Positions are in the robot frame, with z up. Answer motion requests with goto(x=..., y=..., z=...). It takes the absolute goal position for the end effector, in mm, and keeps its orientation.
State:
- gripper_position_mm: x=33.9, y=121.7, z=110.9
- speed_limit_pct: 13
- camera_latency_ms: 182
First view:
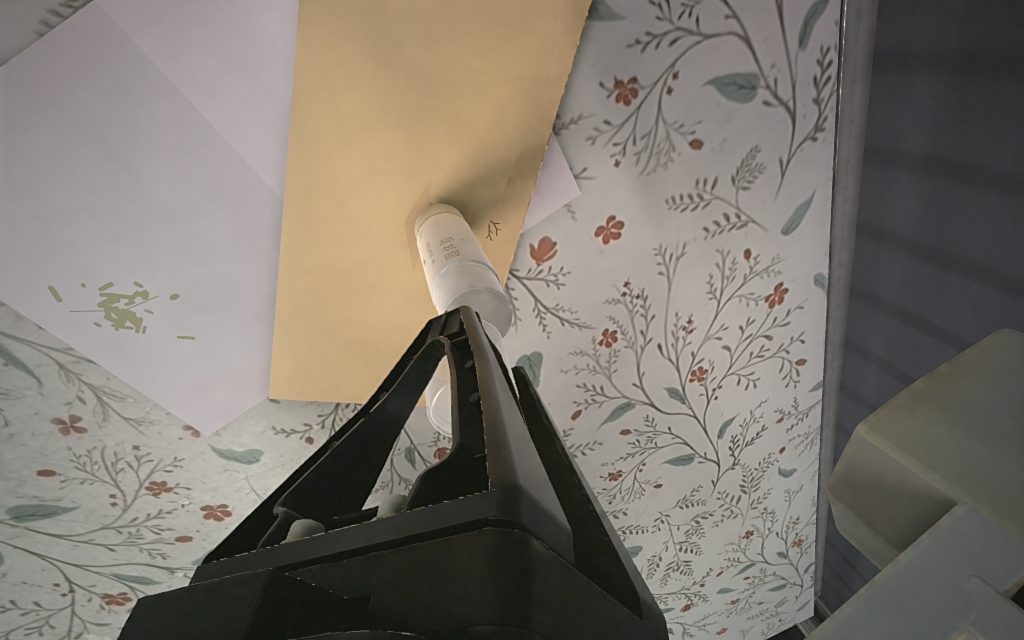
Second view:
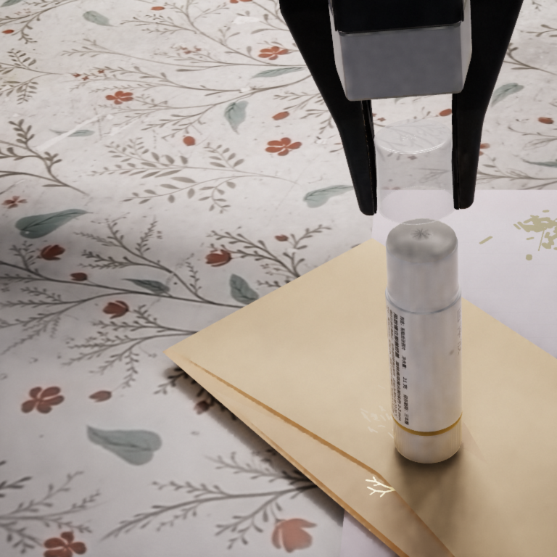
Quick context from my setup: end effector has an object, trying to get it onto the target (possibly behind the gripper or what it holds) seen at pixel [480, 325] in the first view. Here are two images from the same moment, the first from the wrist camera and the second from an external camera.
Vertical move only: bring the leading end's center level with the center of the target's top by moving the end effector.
goto(x=33.9, y=121.7, z=105.9)
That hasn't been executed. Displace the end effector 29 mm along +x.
goto(x=62.9, y=121.7, z=110.9)
